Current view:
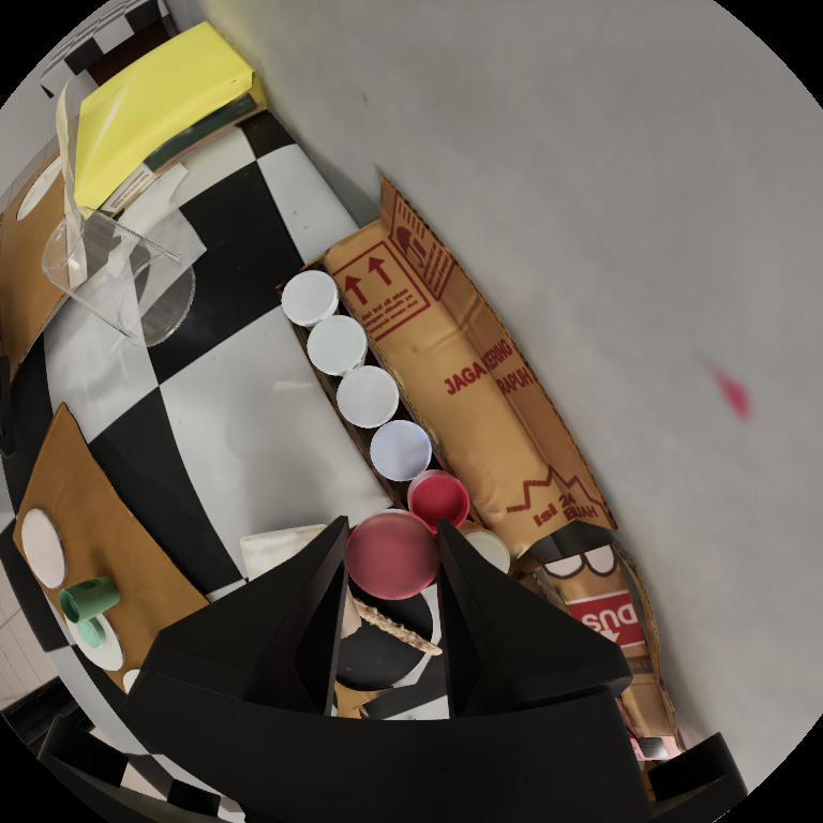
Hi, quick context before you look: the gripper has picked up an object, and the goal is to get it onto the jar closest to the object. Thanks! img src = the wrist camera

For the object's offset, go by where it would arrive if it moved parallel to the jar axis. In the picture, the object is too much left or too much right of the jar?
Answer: Too much left

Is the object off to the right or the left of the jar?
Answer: It's off to the left.

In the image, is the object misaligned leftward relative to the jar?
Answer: Yes

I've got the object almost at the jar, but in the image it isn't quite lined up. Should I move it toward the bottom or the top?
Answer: top
